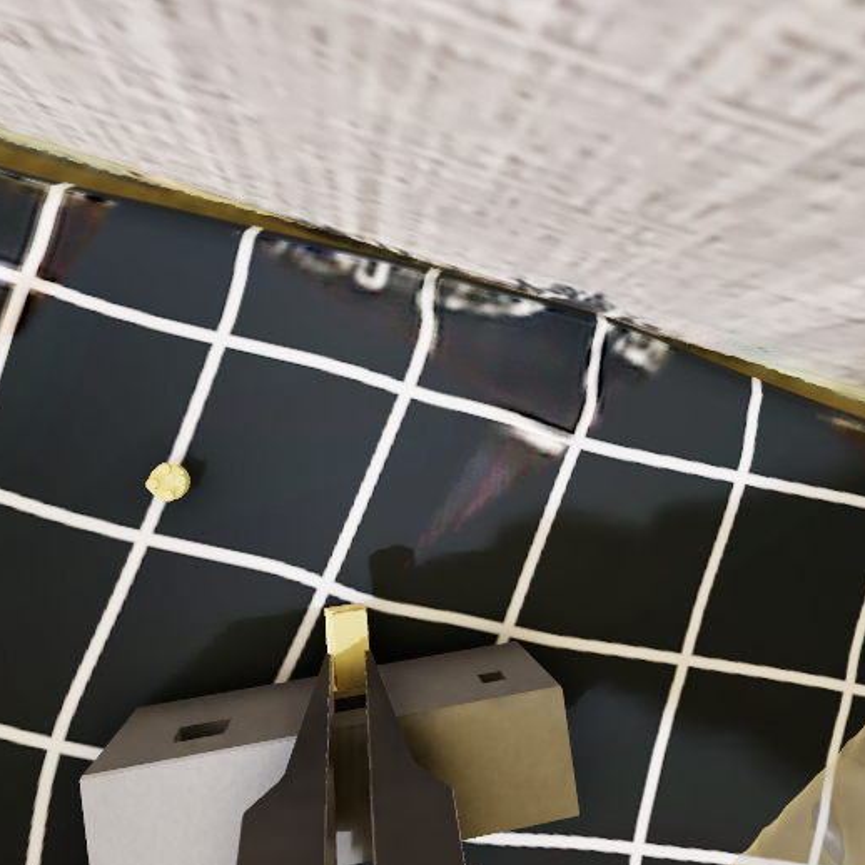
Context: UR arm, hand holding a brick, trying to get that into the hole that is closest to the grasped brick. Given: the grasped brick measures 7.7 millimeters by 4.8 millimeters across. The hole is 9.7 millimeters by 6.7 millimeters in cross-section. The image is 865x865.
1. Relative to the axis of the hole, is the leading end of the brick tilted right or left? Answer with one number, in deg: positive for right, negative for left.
-3.8

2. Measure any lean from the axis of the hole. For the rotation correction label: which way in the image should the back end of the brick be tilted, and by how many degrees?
Left, 3.8°

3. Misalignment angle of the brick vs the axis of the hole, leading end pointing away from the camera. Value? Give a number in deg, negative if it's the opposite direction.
-1.1

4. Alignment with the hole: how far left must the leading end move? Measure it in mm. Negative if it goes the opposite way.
+0.4

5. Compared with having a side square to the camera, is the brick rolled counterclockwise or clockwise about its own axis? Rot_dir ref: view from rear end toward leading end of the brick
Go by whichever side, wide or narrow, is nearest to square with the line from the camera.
Counterclockwise

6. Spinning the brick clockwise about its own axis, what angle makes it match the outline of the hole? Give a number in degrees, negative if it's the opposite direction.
+14.4

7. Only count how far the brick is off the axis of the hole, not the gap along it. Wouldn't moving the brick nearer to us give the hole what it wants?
Yes

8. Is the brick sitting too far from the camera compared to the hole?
Yes

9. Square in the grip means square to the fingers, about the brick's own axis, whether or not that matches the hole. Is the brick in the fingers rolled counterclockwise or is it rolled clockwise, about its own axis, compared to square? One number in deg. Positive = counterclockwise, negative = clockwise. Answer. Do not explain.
+16.1
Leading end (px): (351, 686)
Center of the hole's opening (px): (351, 702)
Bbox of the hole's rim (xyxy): [325, 691, 377, 714]
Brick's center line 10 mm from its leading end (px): (348, 635)
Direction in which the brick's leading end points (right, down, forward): [0.07, 1.00, -0.05]
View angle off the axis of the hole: 69.1°
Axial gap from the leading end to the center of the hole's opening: 1.7 mm
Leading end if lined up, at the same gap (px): (350, 694)
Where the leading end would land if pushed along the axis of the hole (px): (352, 694)
